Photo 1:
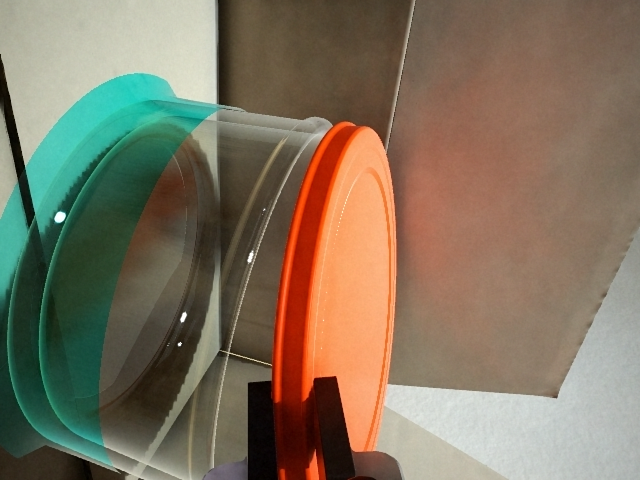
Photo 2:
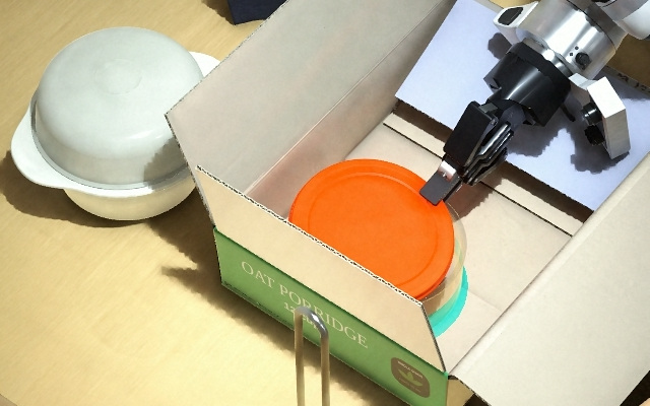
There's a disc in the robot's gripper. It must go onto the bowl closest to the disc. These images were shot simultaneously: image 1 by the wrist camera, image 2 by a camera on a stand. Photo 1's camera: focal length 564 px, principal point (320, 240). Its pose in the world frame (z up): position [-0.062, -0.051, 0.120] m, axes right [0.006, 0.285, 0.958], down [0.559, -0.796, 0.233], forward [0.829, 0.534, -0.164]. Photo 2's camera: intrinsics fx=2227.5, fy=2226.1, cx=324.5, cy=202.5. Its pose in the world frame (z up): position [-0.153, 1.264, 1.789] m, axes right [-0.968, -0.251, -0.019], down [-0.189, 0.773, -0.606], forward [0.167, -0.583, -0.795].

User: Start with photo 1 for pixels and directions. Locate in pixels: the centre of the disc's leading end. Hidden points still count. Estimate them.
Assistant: (342, 319)
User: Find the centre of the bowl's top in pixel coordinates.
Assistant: (290, 312)
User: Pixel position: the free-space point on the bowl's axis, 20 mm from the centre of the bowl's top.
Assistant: (339, 325)
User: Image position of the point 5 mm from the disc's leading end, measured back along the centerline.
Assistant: (354, 320)
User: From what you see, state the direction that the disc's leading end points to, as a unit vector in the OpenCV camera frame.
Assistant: [-0.96, -0.05, 0.29]
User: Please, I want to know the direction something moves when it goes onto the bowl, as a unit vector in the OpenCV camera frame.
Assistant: [-0.96, -0.23, 0.16]
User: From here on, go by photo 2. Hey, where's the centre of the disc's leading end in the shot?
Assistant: (371, 234)
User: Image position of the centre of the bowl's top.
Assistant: (388, 241)
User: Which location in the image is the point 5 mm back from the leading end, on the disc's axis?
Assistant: (372, 232)
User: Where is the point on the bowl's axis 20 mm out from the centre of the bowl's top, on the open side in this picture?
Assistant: (388, 228)
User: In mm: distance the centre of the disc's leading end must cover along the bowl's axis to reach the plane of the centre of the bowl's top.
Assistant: 19.0 mm
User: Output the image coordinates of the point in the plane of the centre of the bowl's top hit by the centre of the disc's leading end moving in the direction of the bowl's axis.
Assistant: (371, 246)
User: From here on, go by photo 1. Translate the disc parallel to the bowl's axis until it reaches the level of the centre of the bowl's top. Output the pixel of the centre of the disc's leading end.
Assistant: (299, 307)
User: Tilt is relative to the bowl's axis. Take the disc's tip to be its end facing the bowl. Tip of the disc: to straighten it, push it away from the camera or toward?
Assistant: Toward
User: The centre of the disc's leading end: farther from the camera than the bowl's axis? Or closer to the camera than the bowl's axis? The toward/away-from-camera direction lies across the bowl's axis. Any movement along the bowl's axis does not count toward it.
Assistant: Farther
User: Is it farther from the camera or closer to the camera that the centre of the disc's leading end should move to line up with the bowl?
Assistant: Closer
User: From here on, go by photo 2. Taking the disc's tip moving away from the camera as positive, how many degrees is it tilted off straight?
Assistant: 7°
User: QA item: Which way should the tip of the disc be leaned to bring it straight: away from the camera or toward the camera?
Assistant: The tip should be leaned 7° toward the camera.
